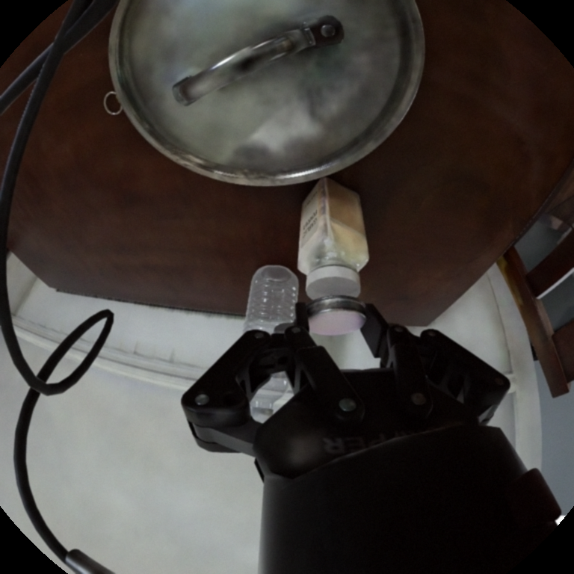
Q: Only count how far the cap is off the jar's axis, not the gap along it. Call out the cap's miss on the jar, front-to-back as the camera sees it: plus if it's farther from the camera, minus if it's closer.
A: +4.3 mm
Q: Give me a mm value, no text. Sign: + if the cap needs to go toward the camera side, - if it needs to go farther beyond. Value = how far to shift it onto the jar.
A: 4.3
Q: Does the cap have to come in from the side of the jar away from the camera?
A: Yes
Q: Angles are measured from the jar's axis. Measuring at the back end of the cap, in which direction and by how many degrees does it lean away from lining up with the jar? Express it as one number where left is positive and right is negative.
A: -3°
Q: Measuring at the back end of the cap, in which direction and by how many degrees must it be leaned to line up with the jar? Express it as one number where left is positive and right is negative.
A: +3°
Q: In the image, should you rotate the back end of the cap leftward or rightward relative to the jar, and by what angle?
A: Leftward, 3°
